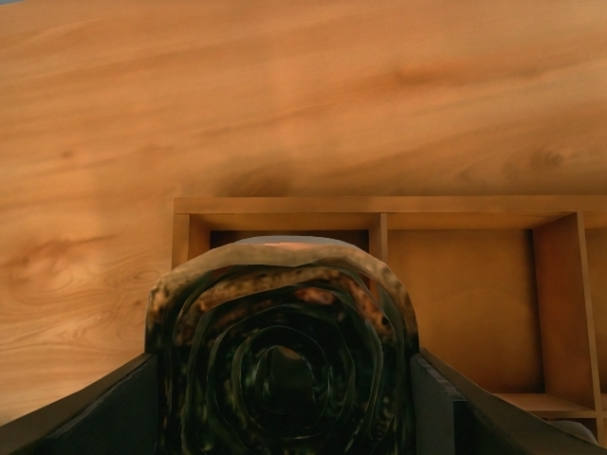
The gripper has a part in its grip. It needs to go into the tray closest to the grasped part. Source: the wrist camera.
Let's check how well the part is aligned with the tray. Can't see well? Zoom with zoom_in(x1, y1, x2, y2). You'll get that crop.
zoom_in(100, 105, 450, 455)
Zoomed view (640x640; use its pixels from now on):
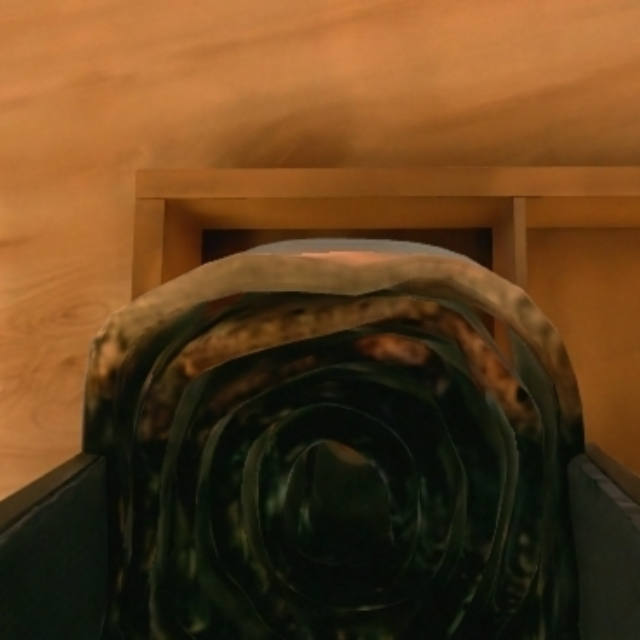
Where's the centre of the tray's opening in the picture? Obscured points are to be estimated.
(338, 373)
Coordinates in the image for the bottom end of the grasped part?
(356, 423)
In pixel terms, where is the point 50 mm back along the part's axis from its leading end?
(343, 508)
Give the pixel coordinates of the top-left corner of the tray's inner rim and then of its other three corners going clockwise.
(164, 197), (514, 195), (525, 561), (151, 561)
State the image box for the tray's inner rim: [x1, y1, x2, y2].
[151, 195, 525, 561]
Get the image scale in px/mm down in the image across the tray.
4.5
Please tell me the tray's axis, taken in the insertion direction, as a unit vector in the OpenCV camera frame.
[0.02, 0.17, 0.99]
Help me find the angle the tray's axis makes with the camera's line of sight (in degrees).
3°
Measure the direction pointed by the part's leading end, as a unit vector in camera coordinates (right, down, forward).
[0.02, -0.05, 1.00]
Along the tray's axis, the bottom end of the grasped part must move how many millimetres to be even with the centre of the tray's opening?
Unclear from nearly end-on: about 5 to 27 mm. A side view would settle it.
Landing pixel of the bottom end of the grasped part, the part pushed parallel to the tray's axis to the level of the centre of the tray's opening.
(358, 421)
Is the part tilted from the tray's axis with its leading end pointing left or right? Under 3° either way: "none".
none
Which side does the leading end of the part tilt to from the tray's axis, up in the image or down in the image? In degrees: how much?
Up, 13°
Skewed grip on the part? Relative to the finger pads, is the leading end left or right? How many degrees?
Right, 1°
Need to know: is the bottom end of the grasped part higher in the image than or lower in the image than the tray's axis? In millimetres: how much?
Lower, 10.7 mm
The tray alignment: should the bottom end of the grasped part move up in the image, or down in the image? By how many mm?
Up, 10.7 mm
